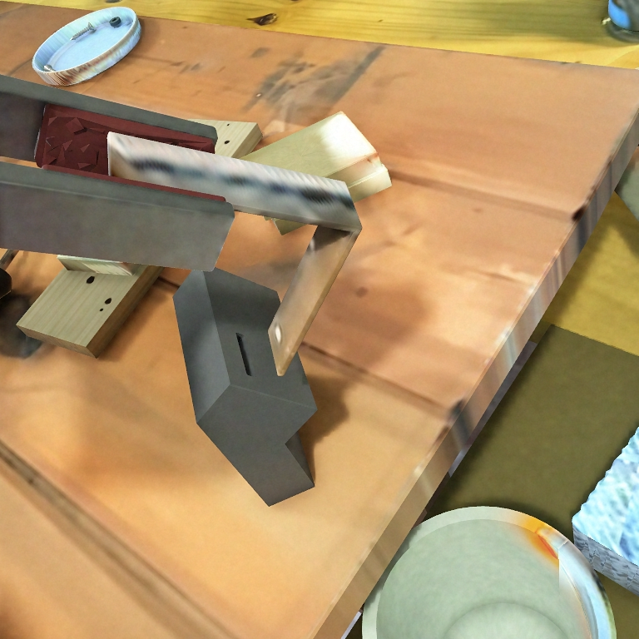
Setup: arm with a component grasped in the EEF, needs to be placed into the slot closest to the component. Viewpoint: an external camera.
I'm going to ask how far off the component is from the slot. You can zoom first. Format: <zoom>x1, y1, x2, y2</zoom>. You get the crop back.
<zoom>170, 140, 530, 500</zoom>
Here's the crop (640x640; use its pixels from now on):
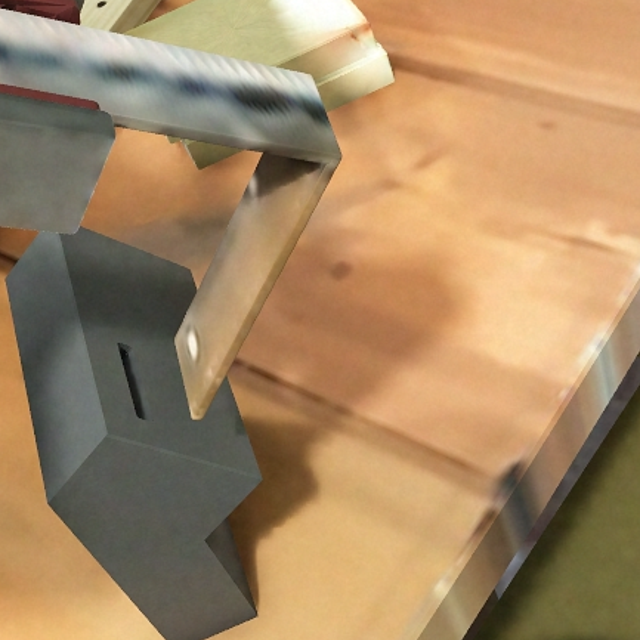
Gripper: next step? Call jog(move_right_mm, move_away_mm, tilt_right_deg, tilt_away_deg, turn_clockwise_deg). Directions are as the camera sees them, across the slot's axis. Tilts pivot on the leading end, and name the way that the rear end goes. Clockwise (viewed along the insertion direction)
jog(-7.2, 7.4, 9, 15, 0)
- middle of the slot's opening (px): [134, 381]
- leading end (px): [187, 379]
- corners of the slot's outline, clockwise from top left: [116, 341], [132, 347], [153, 422], [137, 417]
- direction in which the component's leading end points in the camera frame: [-0.39, 0.65, 0.65]
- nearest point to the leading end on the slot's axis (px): [170, 338]
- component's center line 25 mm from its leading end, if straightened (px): [269, 285]
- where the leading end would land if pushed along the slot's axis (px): [149, 422]
